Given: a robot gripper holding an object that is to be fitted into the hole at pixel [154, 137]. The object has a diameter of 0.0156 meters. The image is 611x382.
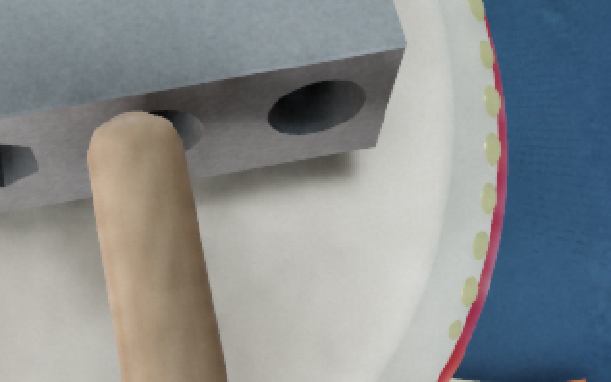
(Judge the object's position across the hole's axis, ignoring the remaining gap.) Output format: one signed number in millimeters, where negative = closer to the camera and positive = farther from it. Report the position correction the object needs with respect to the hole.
11.8

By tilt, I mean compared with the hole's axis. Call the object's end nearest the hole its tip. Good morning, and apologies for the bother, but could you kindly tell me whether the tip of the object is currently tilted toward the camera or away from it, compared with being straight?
Toward

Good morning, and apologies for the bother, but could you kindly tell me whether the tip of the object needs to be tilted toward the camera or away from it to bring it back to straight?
Away

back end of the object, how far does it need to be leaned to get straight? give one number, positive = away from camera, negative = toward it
-6°

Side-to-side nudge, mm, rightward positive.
3.7 mm
